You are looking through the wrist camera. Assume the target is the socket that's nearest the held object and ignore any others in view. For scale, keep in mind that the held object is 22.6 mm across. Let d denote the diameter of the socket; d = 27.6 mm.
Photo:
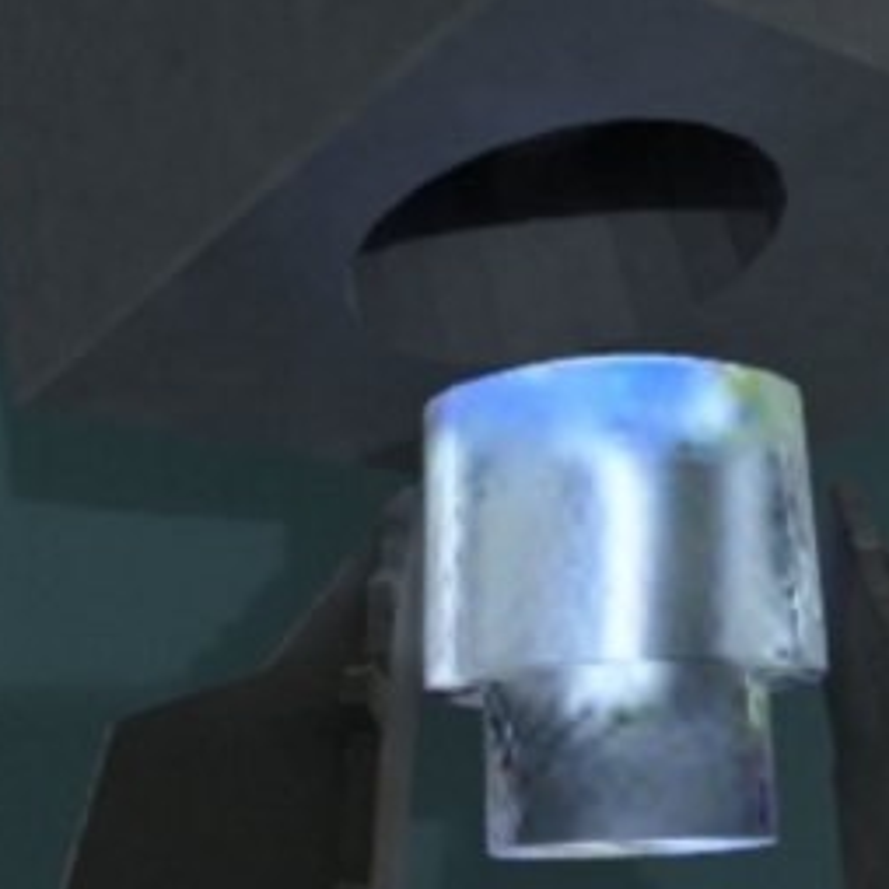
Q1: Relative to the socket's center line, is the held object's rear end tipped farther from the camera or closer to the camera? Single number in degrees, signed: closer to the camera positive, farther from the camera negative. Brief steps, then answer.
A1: If it were straight, the held object would be seen about 64° from end-on
It's seen about 76° from end-on
Its rear end leans 76 - 64 = 12° farther from the camera, so its leading end points closer to the camera
Answer: -12

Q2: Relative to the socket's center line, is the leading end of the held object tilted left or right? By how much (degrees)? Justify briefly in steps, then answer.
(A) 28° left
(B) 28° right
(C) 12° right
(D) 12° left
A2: Leading end at (611,390)
20 mm back along its center line: (628,737)
If it were straight, that would be at (700,709)
The difference has a component of 77.9 px left
At about 18.1 px/mm, that's 77.9 / 18.1 = 4.3 mm
Its rear end leans asin(4.3 / 20) = 12° that way, so its leading end points right
Answer: C

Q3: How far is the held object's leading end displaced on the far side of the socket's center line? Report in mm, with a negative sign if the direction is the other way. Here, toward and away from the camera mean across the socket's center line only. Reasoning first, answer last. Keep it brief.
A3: Leading end at (611,390), socket at (568,249)
Gap along the axis ≈ 11.0 mm
Pushed straight in, it lands at (567,232)
Its miss has a component of 17.3 px closer to the camera
Scale that way ≈ 8.09 px/mm
Offset = 17.3 / 8.09 = 2.1 mm
Answer: -2.1
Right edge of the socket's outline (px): (787,188)
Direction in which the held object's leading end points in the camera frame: [-0.05, -0.96, 0.28]
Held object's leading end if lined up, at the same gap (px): (612,406)
